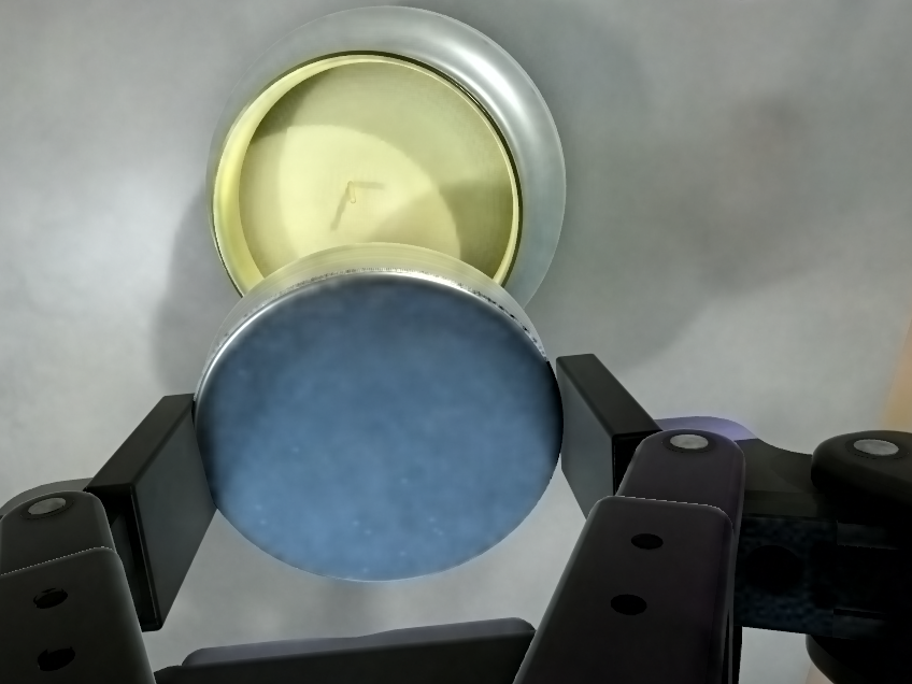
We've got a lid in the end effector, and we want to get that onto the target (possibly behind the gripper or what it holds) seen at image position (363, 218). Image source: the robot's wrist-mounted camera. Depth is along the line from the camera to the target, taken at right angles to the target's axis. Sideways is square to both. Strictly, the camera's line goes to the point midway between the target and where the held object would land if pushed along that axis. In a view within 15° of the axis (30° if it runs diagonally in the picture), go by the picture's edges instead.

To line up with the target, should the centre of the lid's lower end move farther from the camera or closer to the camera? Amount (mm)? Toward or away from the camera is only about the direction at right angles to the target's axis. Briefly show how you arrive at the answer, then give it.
Leading end at (377, 405), target at (363, 218)
Gap along the axis ≈ 11.0 mm
Pushed straight on, it lands at (385, 384)
Its miss has a component of 133.4 px farther from the camera
Scale that way ≈ 4.98 px/mm
Offset = 133.4 / 4.98 = 26.8 mm
Answer: 26.8 mm closer
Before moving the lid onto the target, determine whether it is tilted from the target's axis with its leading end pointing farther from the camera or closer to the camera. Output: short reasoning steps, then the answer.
Leading end at (377, 405)
10 mm back along its center line: (378, 435)
If it were straight, that would be at (369, 427)
The difference has a component of 3.3 px farther from the camera
At about 5.28 px/mm, that's 3.3 / 5.28 = 0.6 mm
Its tail end leans asin(0.6 / 10) = 3° that way, so its leading end points closer to the camera
Answer: Closer
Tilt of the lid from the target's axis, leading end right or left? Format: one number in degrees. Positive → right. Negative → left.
-12
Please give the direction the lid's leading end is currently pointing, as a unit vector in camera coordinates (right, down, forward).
[-0.04, -0.44, 0.90]
